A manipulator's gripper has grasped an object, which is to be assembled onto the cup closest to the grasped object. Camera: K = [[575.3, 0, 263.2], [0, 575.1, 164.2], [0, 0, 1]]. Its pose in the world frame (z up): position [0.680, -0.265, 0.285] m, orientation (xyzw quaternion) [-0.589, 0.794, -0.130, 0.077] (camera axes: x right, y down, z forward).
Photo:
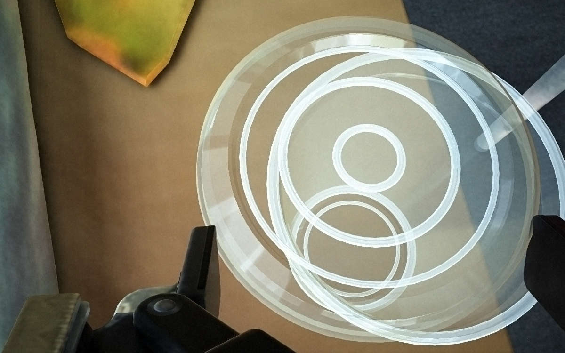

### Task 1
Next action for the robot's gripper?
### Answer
Tilt the object's rear end 4° down in the image, pivoting on its leading end. Shift the object 0.0187 m right and 0.0028 m down in the image. Then push it straight on.
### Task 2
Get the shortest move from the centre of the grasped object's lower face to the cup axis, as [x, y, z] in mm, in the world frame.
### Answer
[-8.1, -17.1, 0.0]
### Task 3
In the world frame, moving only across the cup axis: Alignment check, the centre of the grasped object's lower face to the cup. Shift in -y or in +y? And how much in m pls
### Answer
0.0171 m -y
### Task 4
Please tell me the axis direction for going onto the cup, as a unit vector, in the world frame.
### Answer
[0.00, 0.00, -1.00]
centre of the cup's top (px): (421, 184)
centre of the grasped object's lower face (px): (363, 167)
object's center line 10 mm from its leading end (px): (370, 154)
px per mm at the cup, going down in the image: 3.2
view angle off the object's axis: 24°
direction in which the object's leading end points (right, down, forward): [-0.02, 0.36, 0.93]
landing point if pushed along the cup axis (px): (359, 174)
